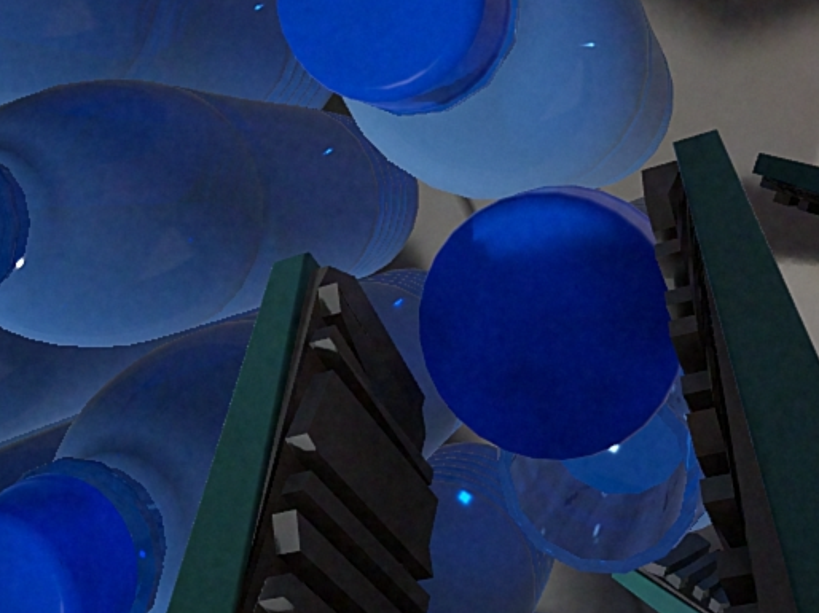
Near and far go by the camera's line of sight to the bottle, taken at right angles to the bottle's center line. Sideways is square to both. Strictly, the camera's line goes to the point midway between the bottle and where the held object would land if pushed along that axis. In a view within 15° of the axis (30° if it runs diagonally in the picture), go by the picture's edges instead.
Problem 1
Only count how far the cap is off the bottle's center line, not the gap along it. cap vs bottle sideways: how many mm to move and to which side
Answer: 13 mm, right
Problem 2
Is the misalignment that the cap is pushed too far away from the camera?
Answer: No
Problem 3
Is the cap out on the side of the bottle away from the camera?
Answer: No
